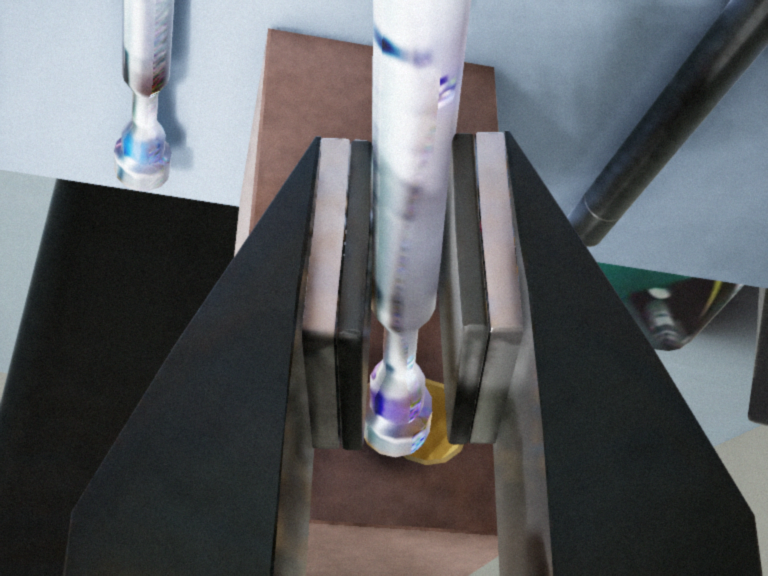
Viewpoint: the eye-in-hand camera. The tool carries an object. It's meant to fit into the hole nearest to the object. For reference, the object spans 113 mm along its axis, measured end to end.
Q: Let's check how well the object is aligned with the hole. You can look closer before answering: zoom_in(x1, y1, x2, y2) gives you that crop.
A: zoom_in(220, 250, 520, 550)
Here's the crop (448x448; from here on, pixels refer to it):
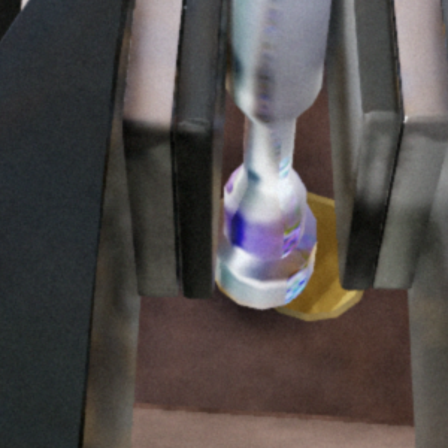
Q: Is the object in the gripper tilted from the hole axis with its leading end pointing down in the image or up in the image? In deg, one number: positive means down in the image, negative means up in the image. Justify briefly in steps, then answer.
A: Leading end at (261, 260)
30 mm back along its center line: (269, 104)
If it were straight, that would be at (348, 134)
The difference has a component of 26.0 px up in the image
At about 10.95 px/mm, that's 26.0 / 10.95 = 2.4 mm
Its rear end leans asin(2.4 / 30) = 5° that way, so its leading end points down in the image
So: 5
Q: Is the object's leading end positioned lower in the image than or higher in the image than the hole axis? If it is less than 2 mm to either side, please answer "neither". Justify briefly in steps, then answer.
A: Leading end at (261, 260), hole at (306, 254)
Gap along the axis ≈ 4.2 mm
Pushed straight in, it lands at (252, 274)
Its miss has a component of 24.5 px down in the image
Scale that way ≈ 9.11 px/mm
Offset = 24.5 / 9.11 = 2.7 mm
So: lower
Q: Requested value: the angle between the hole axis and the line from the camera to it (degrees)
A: 26
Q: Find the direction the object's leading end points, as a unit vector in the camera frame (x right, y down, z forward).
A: [-0.01, 0.55, 0.83]
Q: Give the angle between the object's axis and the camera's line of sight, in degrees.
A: 25
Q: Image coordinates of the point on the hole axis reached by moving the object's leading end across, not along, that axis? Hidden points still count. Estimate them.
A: (317, 240)
